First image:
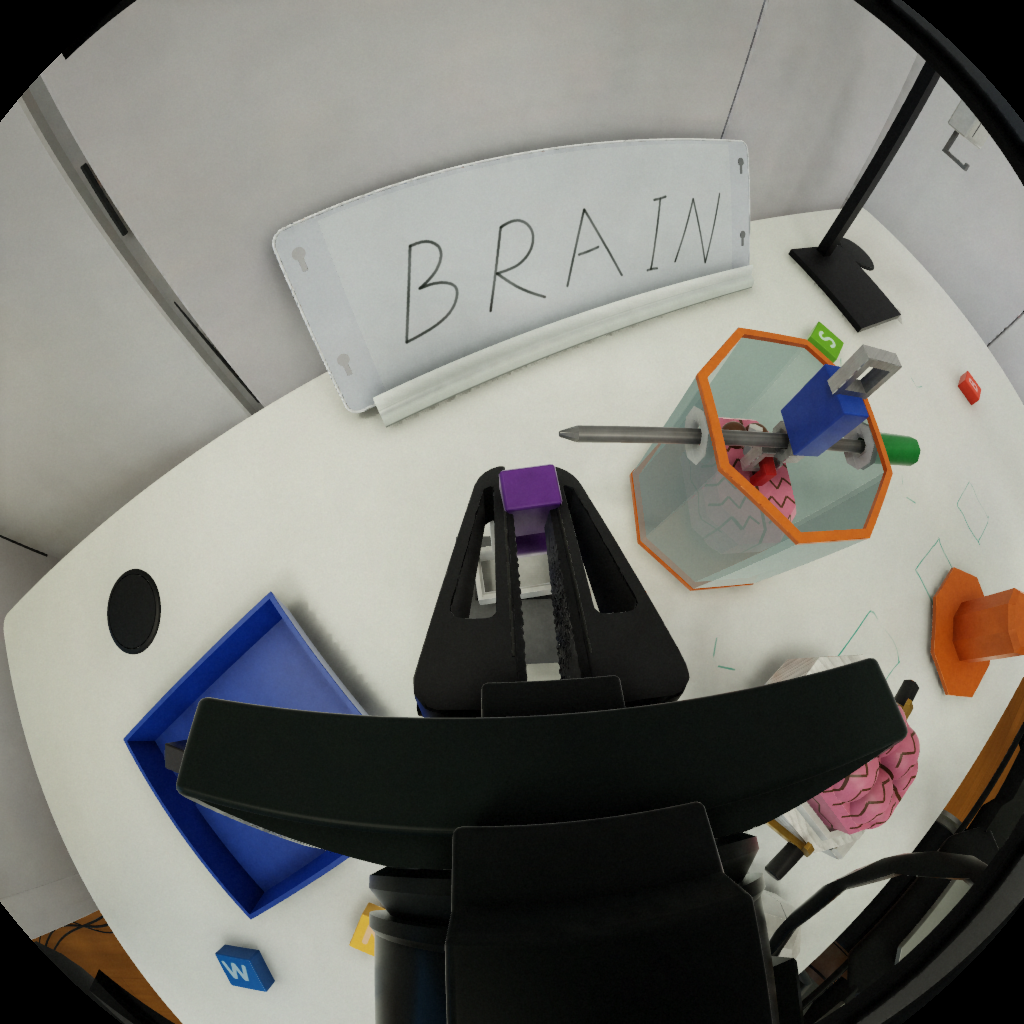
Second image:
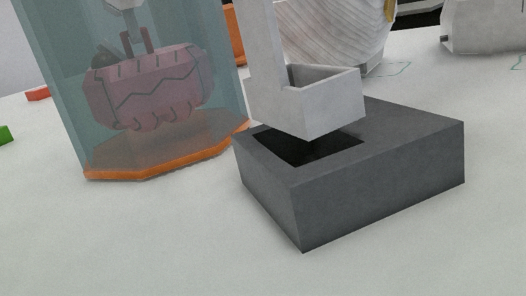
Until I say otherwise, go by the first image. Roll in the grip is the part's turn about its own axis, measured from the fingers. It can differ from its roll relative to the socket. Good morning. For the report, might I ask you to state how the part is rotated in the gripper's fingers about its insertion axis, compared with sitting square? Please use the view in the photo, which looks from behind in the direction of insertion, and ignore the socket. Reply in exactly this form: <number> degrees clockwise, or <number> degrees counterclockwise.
7 degrees counterclockwise

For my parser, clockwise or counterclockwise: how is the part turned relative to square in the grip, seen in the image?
counterclockwise

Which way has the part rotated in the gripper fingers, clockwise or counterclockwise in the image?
Counterclockwise

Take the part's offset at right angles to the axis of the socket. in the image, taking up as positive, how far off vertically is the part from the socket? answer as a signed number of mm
-2 mm

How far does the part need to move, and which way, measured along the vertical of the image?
2 mm toward the top

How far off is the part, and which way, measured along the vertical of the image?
2 mm toward the bottom

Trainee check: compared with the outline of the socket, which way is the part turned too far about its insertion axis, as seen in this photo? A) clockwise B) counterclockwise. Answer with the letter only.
B
